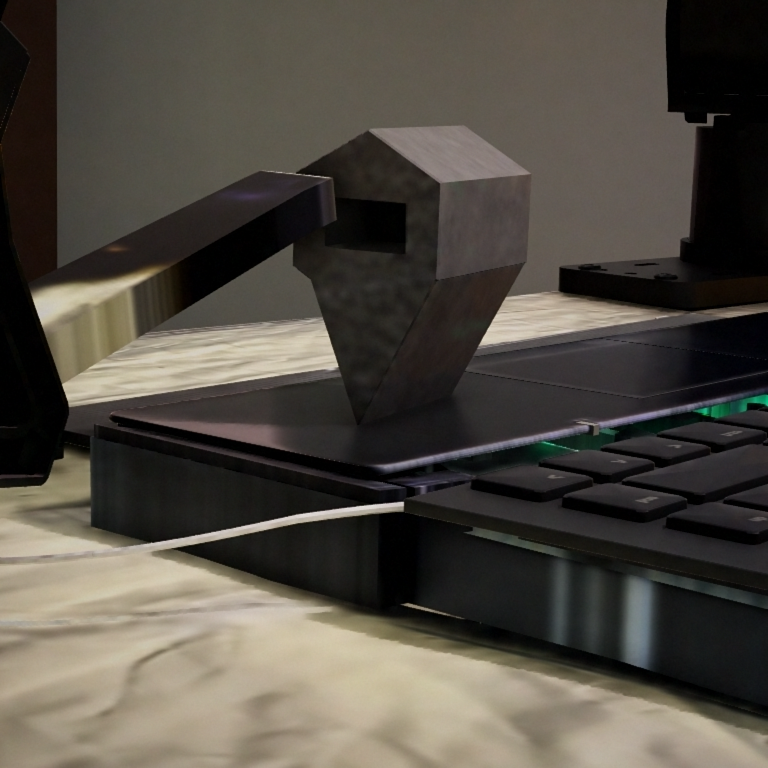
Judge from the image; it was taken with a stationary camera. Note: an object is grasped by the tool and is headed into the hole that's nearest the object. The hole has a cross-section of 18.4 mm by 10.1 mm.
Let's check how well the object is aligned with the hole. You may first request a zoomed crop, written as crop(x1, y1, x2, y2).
crop(90, 0, 500, 410)
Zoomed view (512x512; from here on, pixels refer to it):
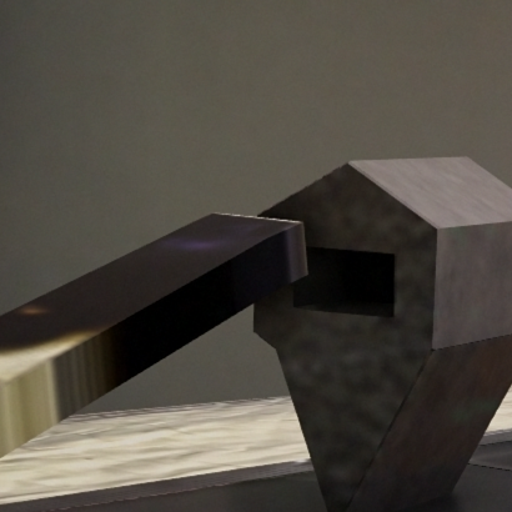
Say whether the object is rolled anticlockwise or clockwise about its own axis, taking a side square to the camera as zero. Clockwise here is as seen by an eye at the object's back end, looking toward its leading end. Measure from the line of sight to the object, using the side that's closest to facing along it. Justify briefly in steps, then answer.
Across its leading end, its midline runs from (260, 216) to (262, 268)
Square to the camera, that would run from (248, 218) to (273, 266)
So it's rolled about 28° clockwise
So: Clockwise
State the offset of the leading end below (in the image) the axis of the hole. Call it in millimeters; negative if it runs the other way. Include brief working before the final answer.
Leading end at (261, 242), hole at (343, 281)
Gap along the axis ≈ 7.5 mm
Pushed straight in, it lands at (284, 240)
Its miss has a component of 47.2 px toward the top of the picture
Scale that way ≈ 6.34 px/mm
Offset = 47.2 / 6.34 = 7.4 mm
So: -7.4
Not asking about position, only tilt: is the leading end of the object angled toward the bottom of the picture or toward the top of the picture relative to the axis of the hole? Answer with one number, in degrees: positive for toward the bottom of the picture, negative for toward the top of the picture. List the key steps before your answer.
Leading end at (261, 242)
50 mm back along its center line: (95, 329)
If it were straight, that would be at (82, 259)
The difference has a component of 71.0 px toward the bottom of the picture
At about 7.27 px/mm, that's 71.0 / 7.27 = 9.8 mm
Its back end leans asin(9.8 / 50) = 11° that way, so its leading end points toward the top of the picture
So: -11
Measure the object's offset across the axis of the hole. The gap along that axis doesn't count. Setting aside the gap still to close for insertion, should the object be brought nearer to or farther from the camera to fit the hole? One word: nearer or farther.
nearer
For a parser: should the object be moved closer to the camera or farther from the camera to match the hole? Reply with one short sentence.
It should be moved closer to the camera.
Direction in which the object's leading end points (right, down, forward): [0.42, -0.33, 0.85]
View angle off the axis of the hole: 28°
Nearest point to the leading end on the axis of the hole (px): (320, 284)
